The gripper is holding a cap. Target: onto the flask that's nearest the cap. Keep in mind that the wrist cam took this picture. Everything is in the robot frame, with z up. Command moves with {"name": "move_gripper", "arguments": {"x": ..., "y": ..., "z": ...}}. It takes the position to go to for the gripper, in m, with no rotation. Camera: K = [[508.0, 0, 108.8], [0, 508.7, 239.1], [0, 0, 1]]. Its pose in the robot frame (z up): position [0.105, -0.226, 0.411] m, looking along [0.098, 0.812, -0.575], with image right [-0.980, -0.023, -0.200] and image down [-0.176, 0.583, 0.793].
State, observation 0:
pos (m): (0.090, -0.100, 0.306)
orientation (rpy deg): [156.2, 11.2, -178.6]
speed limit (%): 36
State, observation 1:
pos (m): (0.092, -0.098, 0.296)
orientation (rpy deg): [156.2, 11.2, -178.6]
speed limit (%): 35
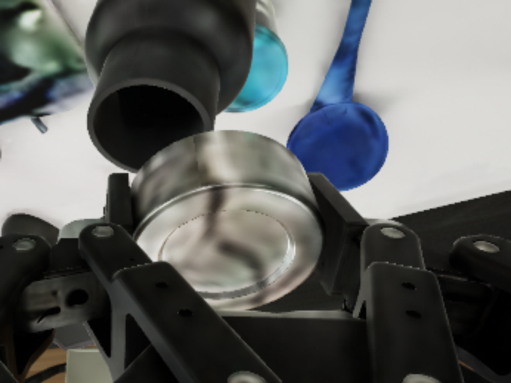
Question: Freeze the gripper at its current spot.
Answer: {"name": "move_gripper", "arguments": {"x": 0.092, "y": -0.098, "z": 0.296}}
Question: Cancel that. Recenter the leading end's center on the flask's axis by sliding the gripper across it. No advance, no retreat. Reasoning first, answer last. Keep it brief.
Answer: Now at (0.092, -0.098, 0.296)
Move by (0.026, 0.008, 0.000)
x: 0.092 + 0.026 = 0.118
y: -0.098 + 0.008 = -0.090
z: 0.296 + 0.000 = 0.296
Final answer: {"name": "move_gripper", "arguments": {"x": 0.118, "y": -0.090, "z": 0.296}}
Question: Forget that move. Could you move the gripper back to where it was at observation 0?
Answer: {"name": "move_gripper", "arguments": {"x": 0.090, "y": -0.100, "z": 0.306}}
